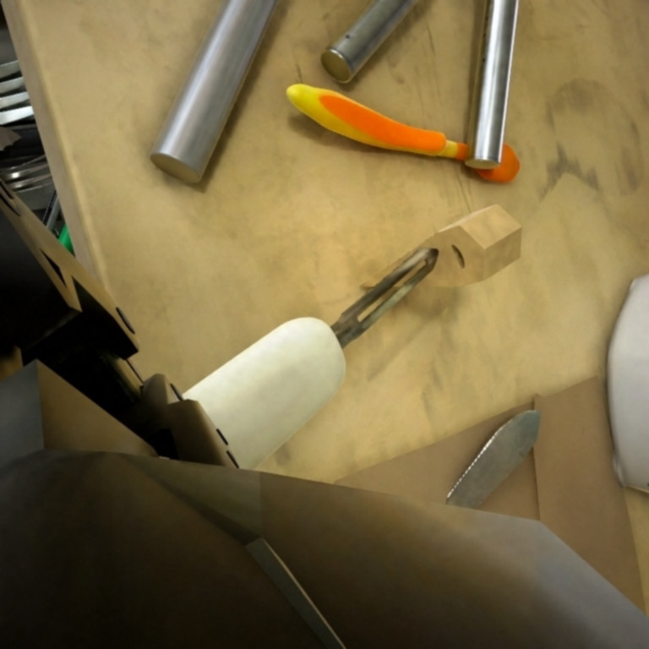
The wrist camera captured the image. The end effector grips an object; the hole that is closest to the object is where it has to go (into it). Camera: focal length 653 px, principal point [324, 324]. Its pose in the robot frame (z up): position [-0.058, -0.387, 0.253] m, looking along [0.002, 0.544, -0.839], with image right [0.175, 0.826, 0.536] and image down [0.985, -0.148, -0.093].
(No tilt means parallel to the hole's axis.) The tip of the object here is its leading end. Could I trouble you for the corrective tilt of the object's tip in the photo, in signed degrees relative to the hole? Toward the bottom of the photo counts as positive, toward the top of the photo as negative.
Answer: +6.1°
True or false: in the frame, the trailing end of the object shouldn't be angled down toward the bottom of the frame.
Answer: True
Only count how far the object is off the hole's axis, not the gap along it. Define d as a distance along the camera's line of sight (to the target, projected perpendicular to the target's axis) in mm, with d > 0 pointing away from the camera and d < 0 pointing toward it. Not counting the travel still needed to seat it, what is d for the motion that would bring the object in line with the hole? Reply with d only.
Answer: -1.2
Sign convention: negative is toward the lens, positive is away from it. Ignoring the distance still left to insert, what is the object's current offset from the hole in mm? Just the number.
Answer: 1.2
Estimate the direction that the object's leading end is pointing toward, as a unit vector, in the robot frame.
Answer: [-0.37, 0.92, -0.12]
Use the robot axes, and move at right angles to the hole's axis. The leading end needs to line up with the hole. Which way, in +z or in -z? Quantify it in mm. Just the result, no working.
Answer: 2.4 mm +z
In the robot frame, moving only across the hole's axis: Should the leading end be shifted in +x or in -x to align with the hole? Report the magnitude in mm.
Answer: 5.6 mm +x
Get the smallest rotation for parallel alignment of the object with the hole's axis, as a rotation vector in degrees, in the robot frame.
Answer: [7, 2, -5]
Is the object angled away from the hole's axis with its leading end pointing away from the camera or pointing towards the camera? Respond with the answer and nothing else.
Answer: Away
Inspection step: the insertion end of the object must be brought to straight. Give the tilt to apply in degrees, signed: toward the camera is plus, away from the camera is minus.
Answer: 6.1°
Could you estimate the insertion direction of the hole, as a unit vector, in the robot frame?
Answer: [-0.29, 0.96, 0.00]
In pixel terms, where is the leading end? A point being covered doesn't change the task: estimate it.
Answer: [437, 250]
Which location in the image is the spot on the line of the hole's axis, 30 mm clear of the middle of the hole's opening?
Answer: [407, 287]
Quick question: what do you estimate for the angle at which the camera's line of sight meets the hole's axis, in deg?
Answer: 45.7
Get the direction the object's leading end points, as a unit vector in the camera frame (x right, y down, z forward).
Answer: [0.63, -0.49, 0.60]
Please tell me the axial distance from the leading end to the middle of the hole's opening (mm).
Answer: 6.9
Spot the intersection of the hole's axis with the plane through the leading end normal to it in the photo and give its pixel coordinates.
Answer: [447, 263]
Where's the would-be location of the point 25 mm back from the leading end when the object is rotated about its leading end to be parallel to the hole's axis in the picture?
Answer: [393, 275]
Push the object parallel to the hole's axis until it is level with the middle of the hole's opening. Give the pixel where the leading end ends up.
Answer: [449, 243]
